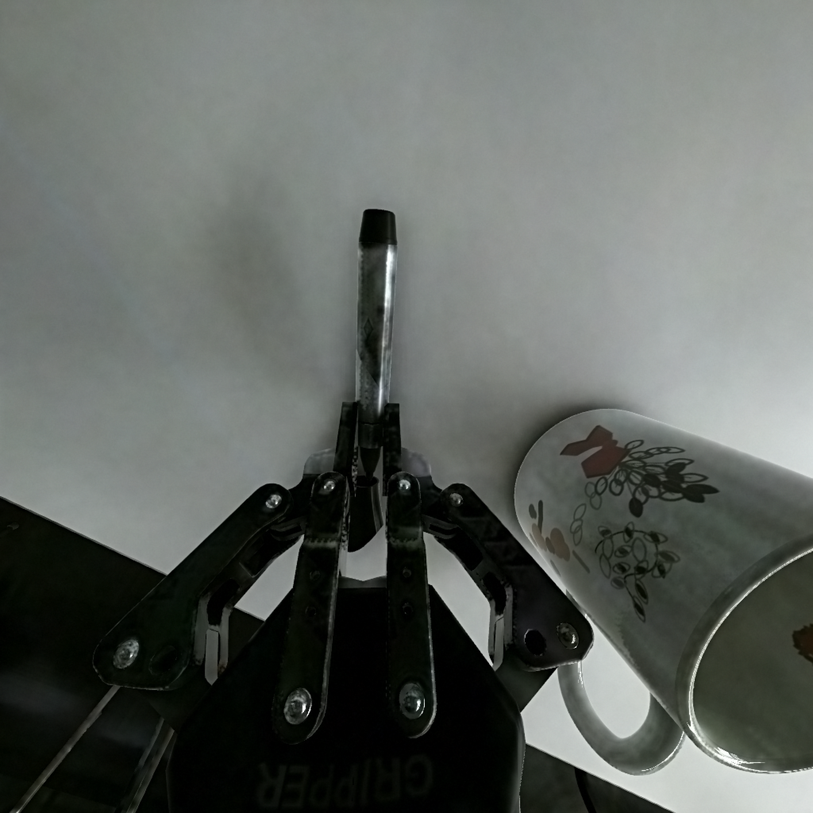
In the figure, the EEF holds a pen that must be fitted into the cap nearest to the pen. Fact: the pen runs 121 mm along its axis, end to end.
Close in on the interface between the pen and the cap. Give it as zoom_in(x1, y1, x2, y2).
zoom_in(310, 420, 410, 520)
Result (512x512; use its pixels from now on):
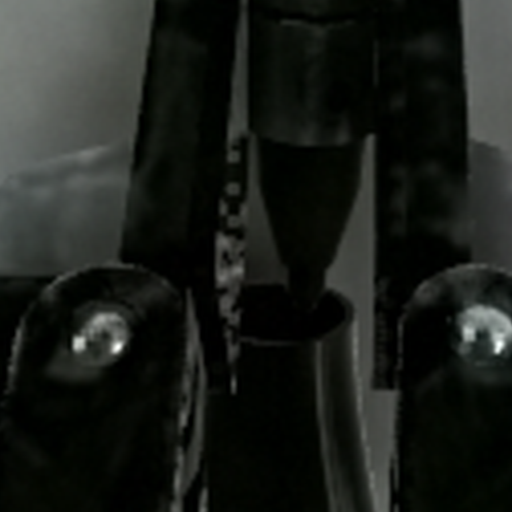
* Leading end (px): (304, 311)
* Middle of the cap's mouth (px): (279, 311)
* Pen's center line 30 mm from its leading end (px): (314, 47)
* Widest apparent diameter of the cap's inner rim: 134 px
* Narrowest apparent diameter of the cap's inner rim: 58 px
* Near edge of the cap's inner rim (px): (277, 341)
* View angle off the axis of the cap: 65 deg
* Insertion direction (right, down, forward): [-0.07, 0.98, 0.20]
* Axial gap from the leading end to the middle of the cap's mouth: 1.4 mm
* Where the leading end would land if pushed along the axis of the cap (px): (304, 323)

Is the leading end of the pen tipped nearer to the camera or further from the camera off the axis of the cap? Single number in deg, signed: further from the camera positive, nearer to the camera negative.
11

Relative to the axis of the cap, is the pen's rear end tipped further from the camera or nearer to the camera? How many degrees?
Nearer, 11 deg

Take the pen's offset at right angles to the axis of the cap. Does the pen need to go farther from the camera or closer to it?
Farther from the camera, by 2.8 mm.

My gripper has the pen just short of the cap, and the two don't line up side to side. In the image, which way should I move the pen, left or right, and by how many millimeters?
Left, 2.6 mm

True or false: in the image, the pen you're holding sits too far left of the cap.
False
